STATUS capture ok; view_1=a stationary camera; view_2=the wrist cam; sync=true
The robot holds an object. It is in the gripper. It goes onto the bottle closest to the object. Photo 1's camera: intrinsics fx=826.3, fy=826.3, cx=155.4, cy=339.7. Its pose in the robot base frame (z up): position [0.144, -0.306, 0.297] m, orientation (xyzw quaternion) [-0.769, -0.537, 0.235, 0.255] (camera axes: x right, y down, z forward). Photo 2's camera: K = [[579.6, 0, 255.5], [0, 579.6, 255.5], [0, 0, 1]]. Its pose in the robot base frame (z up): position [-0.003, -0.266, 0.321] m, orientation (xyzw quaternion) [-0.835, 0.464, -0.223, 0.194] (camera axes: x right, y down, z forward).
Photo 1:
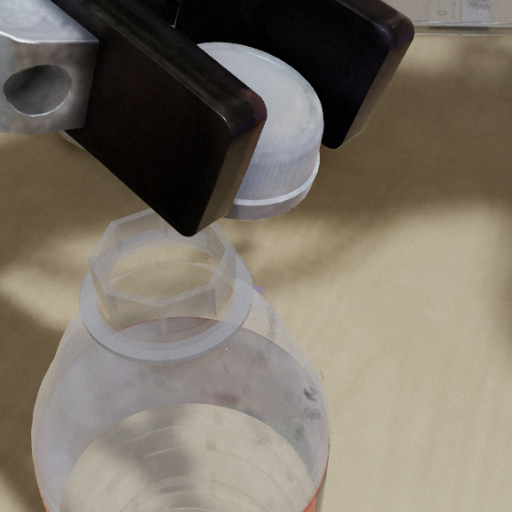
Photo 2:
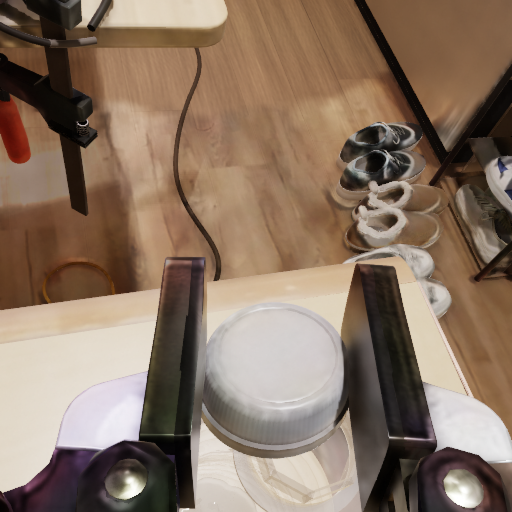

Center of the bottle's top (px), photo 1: (160, 252)
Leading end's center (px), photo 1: (224, 151)
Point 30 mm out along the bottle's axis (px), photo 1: (143, 99)
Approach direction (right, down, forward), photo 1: [0.09, 0.64, 0.76]
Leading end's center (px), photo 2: (273, 388)
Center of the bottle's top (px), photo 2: (312, 435)
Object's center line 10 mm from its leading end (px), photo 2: (276, 356)
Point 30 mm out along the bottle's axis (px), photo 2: (360, 388)
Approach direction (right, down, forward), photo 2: [-0.19, 0.53, 0.83]
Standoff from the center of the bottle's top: 15.5 mm
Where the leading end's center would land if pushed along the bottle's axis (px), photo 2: (257, 412)
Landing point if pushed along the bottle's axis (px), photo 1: (226, 224)
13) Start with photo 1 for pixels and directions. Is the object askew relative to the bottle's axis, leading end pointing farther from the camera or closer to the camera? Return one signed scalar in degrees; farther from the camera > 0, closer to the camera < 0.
4
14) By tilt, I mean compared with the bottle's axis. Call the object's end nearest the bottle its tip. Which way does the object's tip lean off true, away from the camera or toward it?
Away
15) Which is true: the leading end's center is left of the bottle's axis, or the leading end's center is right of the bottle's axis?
Right
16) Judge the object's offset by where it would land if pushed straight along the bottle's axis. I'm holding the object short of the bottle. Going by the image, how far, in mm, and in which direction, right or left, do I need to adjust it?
11.6 mm, left
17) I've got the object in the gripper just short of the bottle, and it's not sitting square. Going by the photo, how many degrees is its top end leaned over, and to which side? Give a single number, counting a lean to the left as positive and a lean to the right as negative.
-16°
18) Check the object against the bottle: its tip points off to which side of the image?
Left
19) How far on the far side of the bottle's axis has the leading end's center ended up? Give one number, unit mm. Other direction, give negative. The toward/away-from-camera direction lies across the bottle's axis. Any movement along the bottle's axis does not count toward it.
5.7
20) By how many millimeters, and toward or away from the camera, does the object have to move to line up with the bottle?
5.7 mm toward the camera.
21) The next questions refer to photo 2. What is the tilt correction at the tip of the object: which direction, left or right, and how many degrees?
Left, 8°
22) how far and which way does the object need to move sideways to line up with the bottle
12.1 mm right
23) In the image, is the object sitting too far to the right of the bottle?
No
